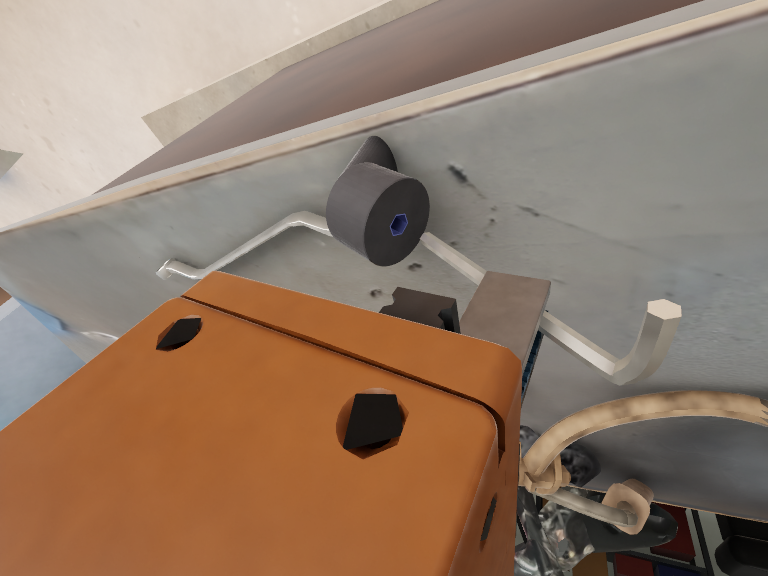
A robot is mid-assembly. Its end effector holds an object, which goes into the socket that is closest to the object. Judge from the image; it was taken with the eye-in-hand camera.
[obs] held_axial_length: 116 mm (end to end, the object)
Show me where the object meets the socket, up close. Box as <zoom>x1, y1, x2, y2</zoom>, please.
<zoom>380, 190, 490, 300</zoom>
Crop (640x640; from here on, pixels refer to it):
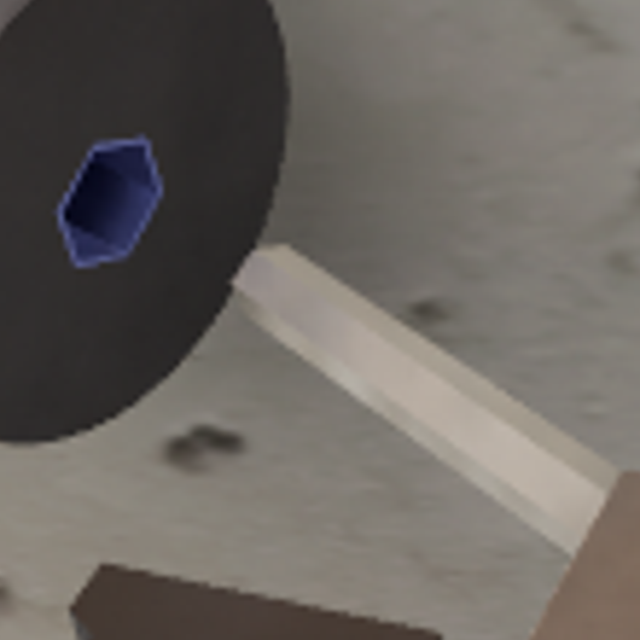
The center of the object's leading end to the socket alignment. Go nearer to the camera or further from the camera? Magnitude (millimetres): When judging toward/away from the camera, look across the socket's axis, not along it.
nearer, 8.5 mm
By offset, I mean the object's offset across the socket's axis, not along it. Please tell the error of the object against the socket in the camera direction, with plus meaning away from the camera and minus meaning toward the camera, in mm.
+8.5 mm
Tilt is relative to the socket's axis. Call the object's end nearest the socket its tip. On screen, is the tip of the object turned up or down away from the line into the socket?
up
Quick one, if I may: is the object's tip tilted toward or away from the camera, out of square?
Away
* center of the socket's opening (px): (110, 202)
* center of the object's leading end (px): (263, 279)
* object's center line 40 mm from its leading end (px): (551, 475)
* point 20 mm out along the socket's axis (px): (273, 282)
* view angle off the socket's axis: 51 degrees
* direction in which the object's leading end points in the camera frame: [-0.46, -0.48, 0.74]
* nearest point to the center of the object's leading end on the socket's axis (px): (215, 254)
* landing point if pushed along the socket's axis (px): (160, 228)
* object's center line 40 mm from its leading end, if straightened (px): (636, 463)
